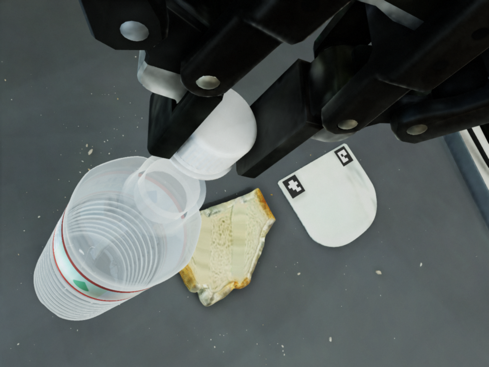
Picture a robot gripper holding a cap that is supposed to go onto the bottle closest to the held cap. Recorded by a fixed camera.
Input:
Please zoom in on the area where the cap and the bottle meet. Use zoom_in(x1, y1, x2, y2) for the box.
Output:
zoom_in(100, 90, 280, 270)
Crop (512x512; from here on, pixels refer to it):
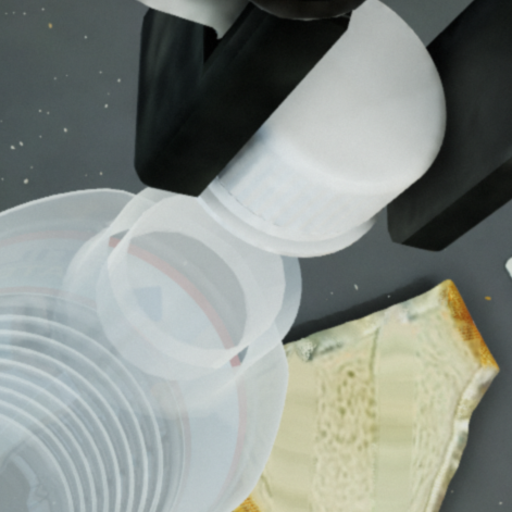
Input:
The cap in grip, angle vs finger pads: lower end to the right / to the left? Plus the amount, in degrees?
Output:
0 degrees
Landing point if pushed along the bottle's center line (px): (196, 237)
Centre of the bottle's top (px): (208, 270)
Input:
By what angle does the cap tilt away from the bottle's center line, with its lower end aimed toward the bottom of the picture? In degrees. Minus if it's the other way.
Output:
1
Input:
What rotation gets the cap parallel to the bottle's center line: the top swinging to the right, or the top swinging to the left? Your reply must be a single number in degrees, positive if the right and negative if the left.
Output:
-1
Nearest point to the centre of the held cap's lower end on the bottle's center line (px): (294, 184)
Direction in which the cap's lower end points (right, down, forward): [-0.50, 0.36, 0.79]
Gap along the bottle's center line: 27.8 mm
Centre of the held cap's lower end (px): (281, 147)
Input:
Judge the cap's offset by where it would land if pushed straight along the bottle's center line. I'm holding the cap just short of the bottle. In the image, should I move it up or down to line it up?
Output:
down
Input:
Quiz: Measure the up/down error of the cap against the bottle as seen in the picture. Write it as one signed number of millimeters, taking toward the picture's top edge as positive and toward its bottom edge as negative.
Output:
+4.3 mm
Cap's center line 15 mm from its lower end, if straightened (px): (338, 86)
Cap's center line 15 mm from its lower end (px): (341, 85)
